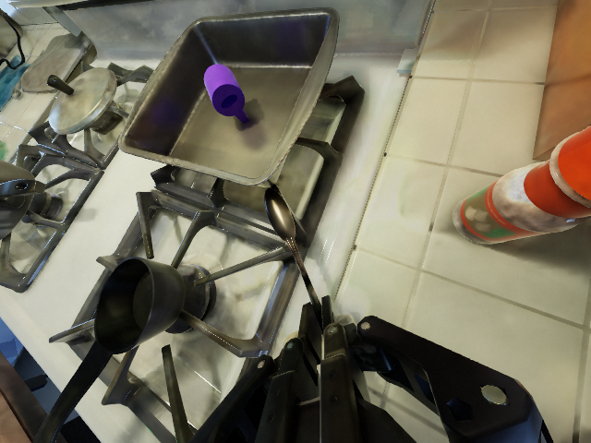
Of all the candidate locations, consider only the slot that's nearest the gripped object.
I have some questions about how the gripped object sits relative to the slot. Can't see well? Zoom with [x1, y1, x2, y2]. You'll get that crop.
[140, 80, 350, 290]
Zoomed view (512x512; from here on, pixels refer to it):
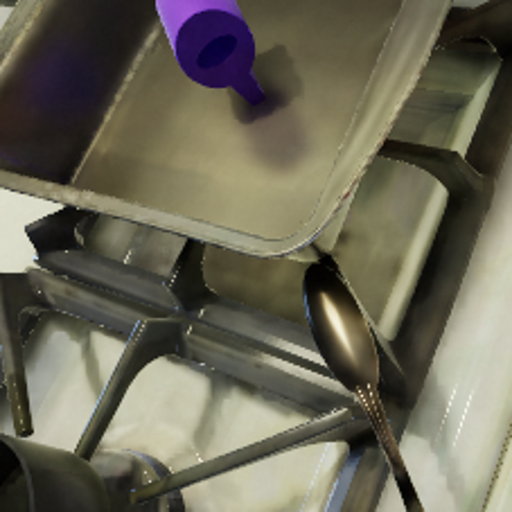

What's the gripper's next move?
Tilt the gripped object's rear end 3 deg toward the camera, pivoting on its leading end. Shift the gripped object 10.9 mm toward the camera. Then guide it straight in.
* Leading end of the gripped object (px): (311, 264)
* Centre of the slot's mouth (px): (216, 51)
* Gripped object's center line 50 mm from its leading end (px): (359, 373)
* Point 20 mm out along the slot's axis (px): (229, 79)
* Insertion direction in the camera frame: [-0.40, -0.85, 0.34]
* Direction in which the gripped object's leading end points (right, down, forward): [-0.40, -0.87, 0.29]
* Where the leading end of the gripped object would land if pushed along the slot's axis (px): (225, 72)
